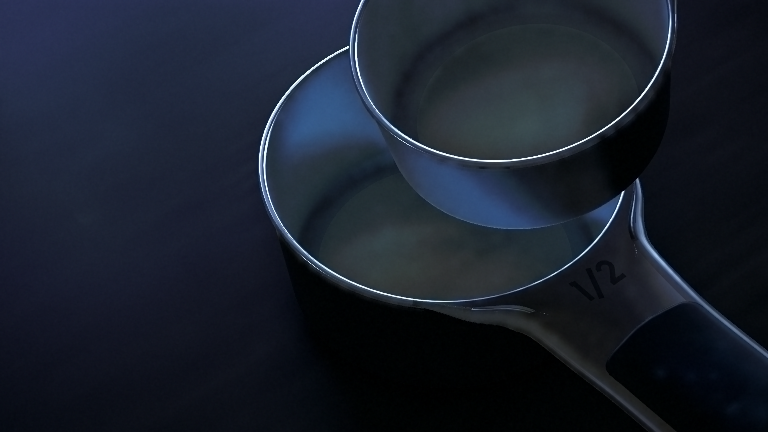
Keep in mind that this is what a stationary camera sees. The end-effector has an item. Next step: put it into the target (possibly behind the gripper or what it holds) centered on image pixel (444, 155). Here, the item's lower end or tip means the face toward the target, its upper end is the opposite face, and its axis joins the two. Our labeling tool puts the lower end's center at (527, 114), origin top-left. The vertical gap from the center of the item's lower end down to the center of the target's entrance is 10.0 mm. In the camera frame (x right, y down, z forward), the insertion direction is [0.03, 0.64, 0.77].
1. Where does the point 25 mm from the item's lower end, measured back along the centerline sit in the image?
(510, 32)

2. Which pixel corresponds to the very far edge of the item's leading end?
(525, 5)

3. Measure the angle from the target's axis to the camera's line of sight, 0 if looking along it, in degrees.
41.5°

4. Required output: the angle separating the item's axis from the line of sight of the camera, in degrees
36.6°

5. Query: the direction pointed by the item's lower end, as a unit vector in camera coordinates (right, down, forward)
[0.19, 0.54, 0.82]

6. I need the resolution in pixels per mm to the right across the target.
5.1

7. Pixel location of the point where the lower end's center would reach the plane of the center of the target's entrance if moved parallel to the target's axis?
(525, 149)

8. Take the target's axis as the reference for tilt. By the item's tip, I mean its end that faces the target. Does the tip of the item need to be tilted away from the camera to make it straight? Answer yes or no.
no

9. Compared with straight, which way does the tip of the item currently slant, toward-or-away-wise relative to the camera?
Away from the camera

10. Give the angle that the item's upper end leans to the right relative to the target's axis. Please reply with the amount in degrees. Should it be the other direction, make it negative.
-8.9

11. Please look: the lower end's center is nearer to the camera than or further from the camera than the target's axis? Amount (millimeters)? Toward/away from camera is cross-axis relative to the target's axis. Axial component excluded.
further, 2.1 mm

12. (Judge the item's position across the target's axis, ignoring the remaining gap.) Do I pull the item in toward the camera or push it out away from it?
Pull it in toward the camera, 2.1 mm.

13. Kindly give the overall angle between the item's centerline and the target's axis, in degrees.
11.2°
